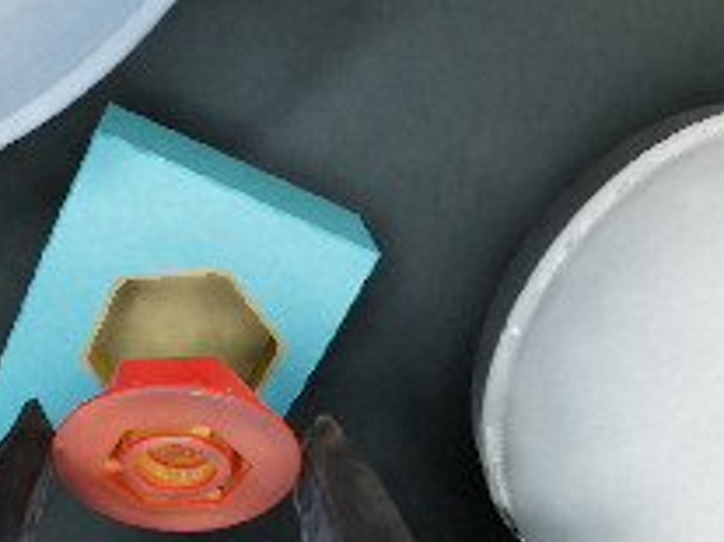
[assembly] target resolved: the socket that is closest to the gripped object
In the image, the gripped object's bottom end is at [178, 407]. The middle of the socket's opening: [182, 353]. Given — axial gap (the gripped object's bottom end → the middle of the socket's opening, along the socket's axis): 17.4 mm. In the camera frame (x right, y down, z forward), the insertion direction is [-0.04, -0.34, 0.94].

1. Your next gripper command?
Swing the gripped object's rear end 17° nearer to the camera, pivoting on its leading end. Then guide it straight in.
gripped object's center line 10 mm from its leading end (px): [176, 458]
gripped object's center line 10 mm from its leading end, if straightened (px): [177, 444]
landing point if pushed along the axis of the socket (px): [180, 353]
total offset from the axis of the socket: 0.3 mm
